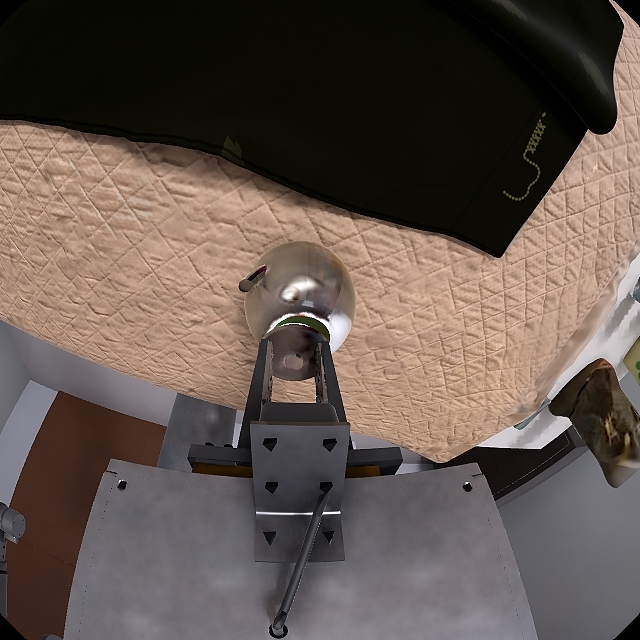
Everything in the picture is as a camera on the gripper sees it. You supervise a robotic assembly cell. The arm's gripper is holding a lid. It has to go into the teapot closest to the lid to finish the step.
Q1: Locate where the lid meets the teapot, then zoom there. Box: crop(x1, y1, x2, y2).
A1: crop(210, 280, 340, 410)
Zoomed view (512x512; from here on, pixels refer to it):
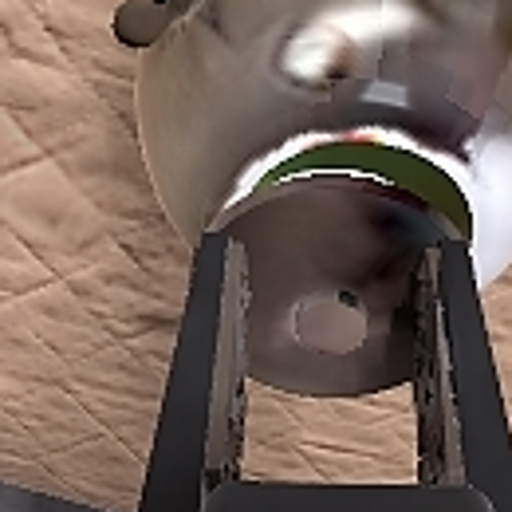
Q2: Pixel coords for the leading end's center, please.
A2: x=332, y=256
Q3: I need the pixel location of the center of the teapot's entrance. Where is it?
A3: x=356, y=233
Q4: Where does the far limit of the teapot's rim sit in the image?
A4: x=355, y=315
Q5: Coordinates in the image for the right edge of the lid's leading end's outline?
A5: x=439, y=256
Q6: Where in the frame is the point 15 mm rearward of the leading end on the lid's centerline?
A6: x=332, y=318
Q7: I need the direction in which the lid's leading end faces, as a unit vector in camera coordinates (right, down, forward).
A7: [-0.06, -0.57, 0.82]
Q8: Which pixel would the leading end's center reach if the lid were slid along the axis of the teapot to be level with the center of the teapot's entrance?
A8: x=332, y=233
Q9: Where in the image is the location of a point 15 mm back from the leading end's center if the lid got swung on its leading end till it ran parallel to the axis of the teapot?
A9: x=331, y=322
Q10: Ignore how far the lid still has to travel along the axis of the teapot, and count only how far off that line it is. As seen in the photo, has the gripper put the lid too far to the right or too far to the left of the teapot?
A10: It has put it too far to the left.
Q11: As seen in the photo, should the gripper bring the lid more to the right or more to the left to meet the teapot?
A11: It should bring it more to the right.
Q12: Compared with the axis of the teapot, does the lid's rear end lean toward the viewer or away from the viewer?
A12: toward
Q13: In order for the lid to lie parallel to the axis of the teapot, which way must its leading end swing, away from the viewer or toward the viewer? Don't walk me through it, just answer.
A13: toward
